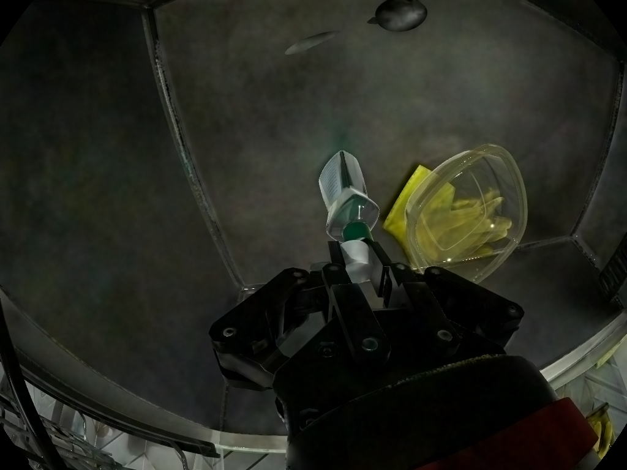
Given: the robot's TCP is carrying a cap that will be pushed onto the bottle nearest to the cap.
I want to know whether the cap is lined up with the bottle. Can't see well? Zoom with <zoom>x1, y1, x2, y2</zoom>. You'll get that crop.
<zoom>290, 210, 390, 310</zoom>
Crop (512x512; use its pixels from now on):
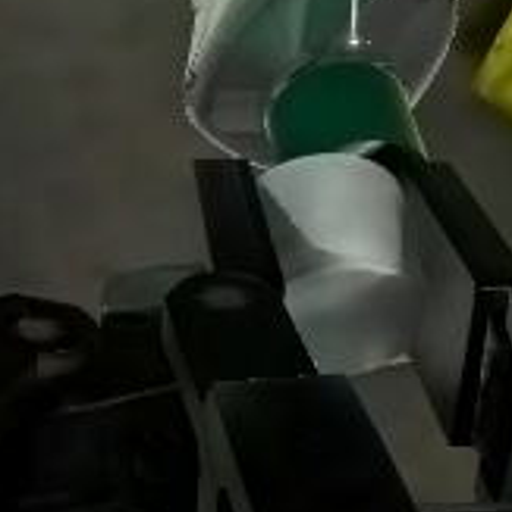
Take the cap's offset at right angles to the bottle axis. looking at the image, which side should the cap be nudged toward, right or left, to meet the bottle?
right
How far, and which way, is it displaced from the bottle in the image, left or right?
6.0 mm left
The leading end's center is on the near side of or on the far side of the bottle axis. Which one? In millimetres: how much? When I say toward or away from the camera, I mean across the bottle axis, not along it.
2.4 mm to the near side
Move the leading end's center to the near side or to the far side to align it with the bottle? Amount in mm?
2.4 mm to the far side
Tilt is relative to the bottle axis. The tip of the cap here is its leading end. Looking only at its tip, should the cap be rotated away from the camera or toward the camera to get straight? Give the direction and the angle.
Away from the camera, 4°
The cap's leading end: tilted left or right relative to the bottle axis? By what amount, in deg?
2° right
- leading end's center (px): [317, 214]
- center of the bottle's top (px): [359, 193]
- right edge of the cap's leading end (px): [403, 194]
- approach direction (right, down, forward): [-0.05, -0.63, 0.77]
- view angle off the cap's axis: 49°
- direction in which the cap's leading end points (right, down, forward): [-0.04, -0.69, 0.72]
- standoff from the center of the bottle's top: 4.4 mm
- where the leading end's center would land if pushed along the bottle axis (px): [312, 192]
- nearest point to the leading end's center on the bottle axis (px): [365, 216]
